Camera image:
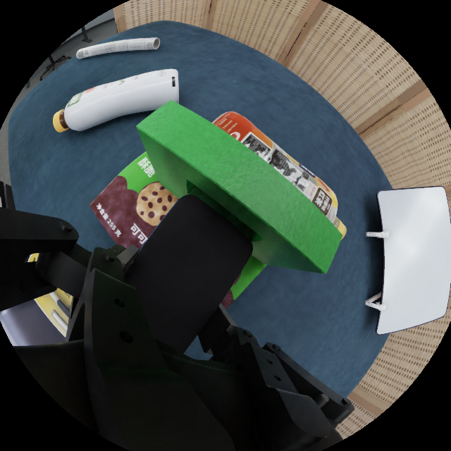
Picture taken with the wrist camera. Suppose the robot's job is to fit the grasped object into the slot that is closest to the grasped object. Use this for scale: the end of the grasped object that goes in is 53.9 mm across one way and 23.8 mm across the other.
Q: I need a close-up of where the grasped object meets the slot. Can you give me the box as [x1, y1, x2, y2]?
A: [80, 160, 280, 360]
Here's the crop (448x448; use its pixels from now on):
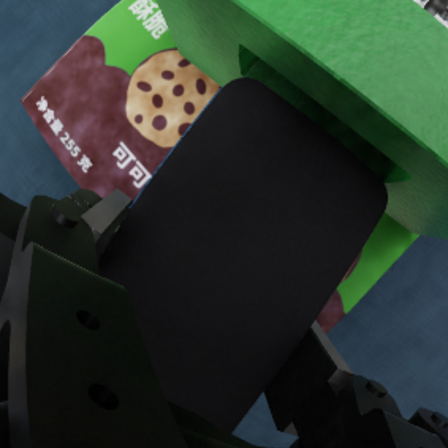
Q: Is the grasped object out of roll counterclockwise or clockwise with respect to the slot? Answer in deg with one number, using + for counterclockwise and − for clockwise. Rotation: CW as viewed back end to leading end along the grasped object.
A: -13
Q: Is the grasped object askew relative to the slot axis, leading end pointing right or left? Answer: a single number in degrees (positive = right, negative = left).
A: -2
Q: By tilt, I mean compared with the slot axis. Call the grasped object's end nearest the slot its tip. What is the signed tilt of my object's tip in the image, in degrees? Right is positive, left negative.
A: -2°
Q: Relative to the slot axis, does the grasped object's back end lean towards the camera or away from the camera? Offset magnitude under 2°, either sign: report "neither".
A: neither
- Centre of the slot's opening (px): (318, 120)
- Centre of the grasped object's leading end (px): (312, 130)
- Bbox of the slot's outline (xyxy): [237, 41, 416, 184]
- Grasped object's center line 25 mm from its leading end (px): (259, 206)
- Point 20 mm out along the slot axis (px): (272, 180)
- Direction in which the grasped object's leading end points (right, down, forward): [0.55, -0.80, 0.24]
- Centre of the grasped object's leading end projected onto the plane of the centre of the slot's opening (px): (317, 124)
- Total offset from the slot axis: 3 mm
